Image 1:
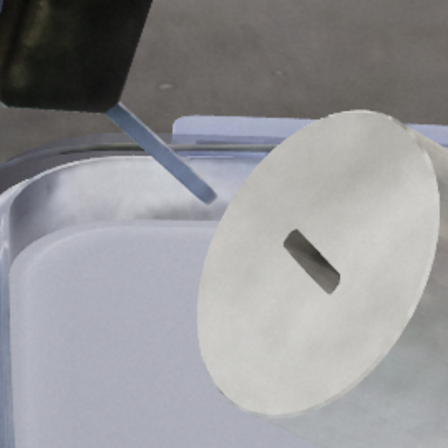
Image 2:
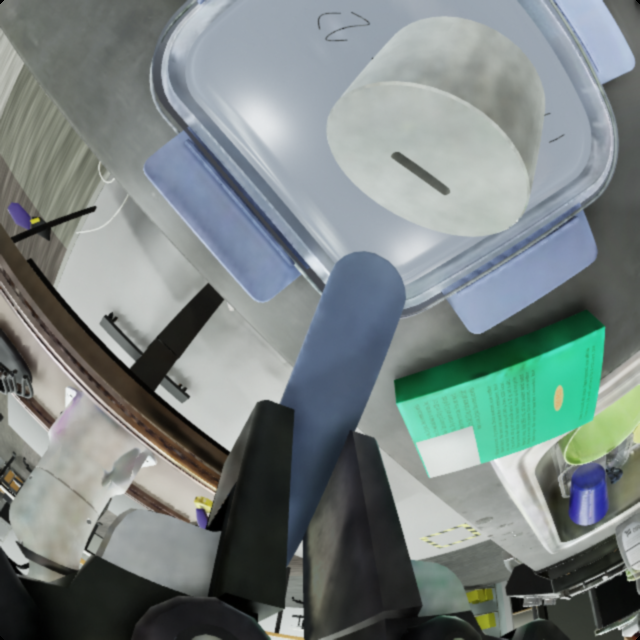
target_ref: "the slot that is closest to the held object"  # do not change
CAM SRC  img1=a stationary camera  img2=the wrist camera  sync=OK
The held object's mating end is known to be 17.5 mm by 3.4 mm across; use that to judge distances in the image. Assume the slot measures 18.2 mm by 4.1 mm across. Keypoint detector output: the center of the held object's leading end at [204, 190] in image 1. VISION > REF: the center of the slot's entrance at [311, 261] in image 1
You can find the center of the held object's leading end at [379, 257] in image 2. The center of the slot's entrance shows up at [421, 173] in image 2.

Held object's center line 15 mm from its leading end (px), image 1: [151, 146]
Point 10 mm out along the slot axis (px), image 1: [271, 240]
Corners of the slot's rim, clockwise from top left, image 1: [294, 226], [343, 277], [329, 297], [280, 245]
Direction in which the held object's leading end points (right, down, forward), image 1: [0.53, 0.45, 0.72]
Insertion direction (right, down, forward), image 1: [0.67, 0.34, 0.66]
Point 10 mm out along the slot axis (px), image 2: [407, 201]
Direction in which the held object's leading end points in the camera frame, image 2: [0.37, -0.90, 0.23]
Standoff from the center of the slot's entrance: 27.5 mm
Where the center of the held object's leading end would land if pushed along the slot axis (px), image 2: [423, 169]
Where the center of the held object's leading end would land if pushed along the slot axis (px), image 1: [317, 250]

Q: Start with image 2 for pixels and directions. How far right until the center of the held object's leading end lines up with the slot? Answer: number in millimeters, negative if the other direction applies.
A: 0.0

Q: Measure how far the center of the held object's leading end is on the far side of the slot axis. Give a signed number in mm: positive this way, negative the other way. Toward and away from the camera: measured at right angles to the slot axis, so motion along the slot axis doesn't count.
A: -2.1

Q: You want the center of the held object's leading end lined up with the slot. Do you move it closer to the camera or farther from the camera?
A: Farther

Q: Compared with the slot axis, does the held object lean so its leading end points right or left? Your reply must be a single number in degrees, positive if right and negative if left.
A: -6

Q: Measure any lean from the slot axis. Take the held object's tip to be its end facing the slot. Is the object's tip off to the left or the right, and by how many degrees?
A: The left, 6°

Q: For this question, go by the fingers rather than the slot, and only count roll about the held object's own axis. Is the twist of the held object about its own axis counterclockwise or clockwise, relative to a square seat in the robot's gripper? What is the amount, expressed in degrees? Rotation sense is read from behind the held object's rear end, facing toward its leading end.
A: 1° counterclockwise

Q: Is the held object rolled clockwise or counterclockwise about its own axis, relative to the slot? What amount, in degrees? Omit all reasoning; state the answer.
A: 1° counterclockwise

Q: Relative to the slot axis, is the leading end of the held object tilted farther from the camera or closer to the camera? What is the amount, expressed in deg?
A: 9° farther
